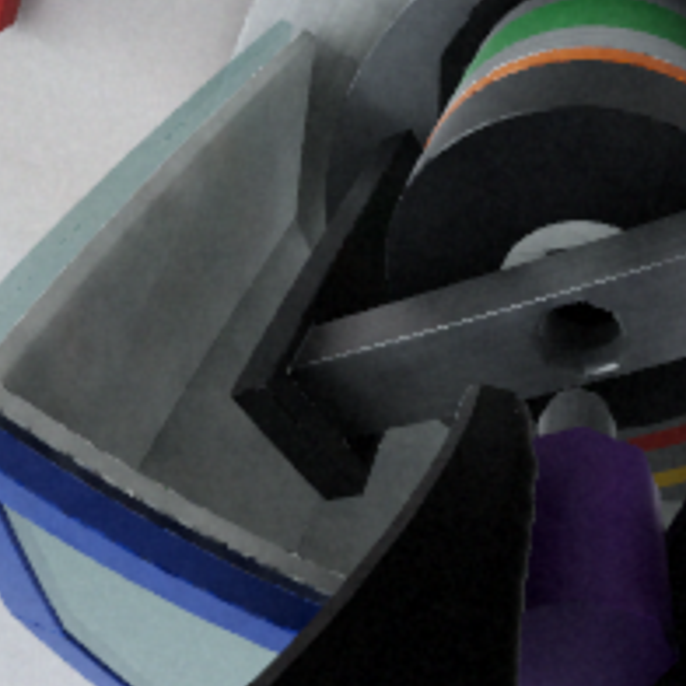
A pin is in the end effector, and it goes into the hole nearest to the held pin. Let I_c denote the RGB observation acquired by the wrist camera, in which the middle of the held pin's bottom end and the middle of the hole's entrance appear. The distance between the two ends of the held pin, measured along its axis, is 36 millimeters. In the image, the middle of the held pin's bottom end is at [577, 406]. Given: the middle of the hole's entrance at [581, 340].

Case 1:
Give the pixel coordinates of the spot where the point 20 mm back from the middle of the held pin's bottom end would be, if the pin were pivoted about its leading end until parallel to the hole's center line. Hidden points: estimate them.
[559, 547]

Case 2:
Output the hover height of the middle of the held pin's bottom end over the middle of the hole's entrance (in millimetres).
3.8

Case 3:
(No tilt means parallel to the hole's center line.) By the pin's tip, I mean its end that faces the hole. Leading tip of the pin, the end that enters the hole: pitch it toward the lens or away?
Toward the lens

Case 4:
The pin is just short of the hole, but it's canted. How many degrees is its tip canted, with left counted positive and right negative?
+4°

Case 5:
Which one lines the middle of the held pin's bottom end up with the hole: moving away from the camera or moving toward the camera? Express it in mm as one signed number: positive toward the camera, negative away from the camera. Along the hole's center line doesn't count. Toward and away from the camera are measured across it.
7.2

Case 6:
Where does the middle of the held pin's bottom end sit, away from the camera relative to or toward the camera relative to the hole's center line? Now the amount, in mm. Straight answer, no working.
7.2 mm away

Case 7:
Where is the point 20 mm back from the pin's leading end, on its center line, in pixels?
[575, 528]

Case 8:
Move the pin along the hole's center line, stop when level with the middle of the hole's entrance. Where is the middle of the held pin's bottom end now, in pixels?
[580, 383]
